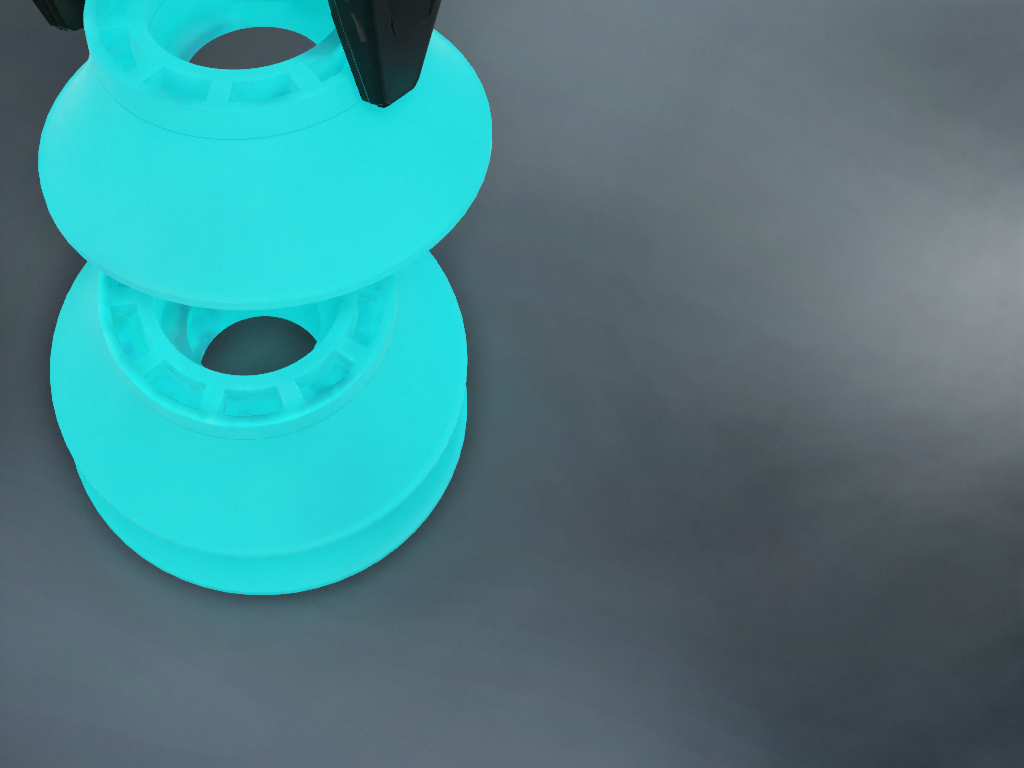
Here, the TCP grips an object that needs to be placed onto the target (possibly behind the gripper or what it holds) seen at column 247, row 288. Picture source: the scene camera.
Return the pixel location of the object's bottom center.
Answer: (266, 142)
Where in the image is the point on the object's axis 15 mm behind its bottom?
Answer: (254, 60)
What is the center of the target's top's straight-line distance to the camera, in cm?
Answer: 31.2 cm
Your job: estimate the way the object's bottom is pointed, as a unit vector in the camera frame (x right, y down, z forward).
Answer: [0.03, 0.64, 0.77]
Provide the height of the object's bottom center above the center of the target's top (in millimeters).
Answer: 12
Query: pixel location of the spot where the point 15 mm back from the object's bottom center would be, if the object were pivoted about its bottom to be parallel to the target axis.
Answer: (258, 86)
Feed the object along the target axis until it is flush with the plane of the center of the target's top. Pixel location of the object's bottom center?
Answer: (272, 182)
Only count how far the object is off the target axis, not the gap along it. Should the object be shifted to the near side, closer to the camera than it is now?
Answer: Yes
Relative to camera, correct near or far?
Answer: Near
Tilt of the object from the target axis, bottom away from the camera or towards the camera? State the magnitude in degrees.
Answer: 17 deg towards
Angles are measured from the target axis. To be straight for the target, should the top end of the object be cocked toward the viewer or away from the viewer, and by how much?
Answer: Toward the viewer, 17°
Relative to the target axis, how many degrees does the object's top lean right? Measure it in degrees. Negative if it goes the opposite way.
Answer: 0
